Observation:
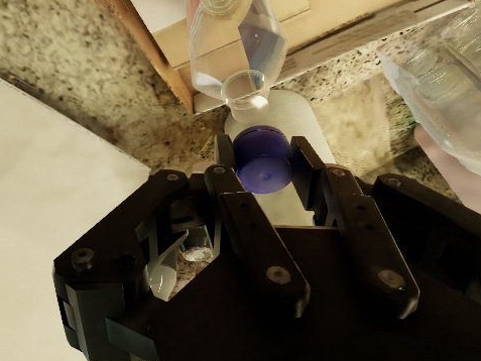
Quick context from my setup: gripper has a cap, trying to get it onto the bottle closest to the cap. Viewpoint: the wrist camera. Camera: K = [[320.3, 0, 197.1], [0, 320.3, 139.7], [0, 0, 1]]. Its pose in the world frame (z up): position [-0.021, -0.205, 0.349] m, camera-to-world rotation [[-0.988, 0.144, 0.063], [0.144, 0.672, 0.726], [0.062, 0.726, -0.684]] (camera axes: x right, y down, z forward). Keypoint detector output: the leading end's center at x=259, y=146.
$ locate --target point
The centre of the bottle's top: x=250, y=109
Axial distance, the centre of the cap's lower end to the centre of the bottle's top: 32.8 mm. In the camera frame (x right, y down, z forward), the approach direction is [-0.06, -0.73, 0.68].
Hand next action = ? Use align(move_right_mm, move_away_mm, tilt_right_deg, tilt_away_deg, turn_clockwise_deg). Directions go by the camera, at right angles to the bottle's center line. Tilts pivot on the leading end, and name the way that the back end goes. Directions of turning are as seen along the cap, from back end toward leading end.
align(0.4, 3.5, 2, 8, 0)

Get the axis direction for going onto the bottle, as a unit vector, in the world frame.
[0.00, 0.00, -1.00]

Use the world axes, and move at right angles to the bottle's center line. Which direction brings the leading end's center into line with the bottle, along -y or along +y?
+y

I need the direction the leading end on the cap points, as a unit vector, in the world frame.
[-0.06, 0.12, -0.99]

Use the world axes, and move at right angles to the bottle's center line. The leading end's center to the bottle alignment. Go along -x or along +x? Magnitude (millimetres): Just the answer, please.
0.9 mm -x
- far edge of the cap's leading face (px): x=264, y=165
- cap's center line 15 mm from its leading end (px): x=263, y=166
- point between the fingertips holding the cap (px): x=259, y=150
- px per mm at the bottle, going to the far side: 1.2
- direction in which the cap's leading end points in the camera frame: [0.01, -0.65, 0.76]
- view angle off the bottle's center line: 43 degrees
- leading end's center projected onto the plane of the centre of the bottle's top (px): x=248, y=106
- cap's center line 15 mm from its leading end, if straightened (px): x=265, y=168
